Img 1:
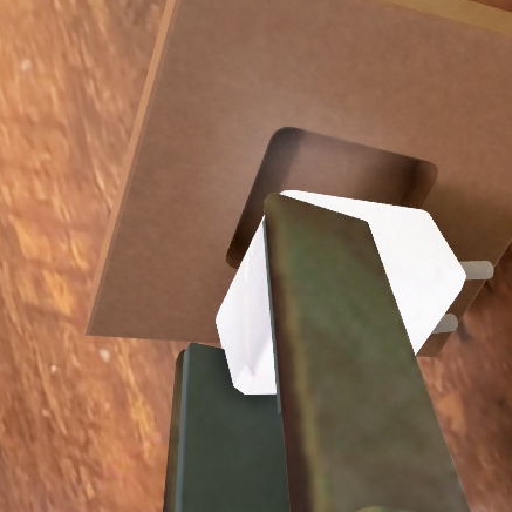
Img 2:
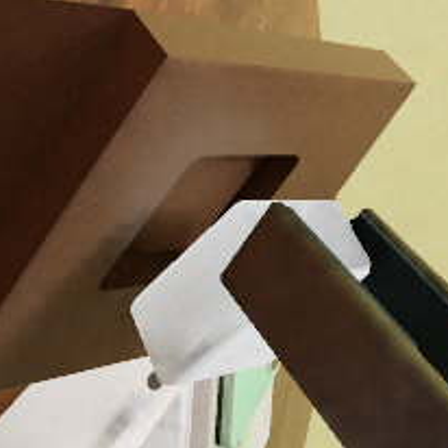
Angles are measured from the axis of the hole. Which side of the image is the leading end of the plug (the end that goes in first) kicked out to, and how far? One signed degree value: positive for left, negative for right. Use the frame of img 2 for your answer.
-7°

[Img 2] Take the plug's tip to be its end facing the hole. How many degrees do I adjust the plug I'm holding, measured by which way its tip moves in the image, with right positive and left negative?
-7°

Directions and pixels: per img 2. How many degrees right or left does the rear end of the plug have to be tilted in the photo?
7° right.

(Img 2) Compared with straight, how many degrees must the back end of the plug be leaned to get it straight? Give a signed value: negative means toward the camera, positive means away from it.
-4°

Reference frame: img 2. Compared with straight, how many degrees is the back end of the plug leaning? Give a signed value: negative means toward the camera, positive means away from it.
+4°

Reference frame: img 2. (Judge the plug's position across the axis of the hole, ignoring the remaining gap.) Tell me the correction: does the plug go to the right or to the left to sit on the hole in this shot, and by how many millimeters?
To the left, 2.5 millimeters

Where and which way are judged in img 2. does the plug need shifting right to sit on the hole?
no

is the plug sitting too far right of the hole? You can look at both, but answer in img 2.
yes

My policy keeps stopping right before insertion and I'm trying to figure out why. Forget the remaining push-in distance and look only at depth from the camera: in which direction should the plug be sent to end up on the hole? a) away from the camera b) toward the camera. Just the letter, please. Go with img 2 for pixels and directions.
a

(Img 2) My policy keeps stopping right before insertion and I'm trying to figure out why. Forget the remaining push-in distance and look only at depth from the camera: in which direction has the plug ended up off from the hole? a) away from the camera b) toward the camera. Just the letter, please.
b

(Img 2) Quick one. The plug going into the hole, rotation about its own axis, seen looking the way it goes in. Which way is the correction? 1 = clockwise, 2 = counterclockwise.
2
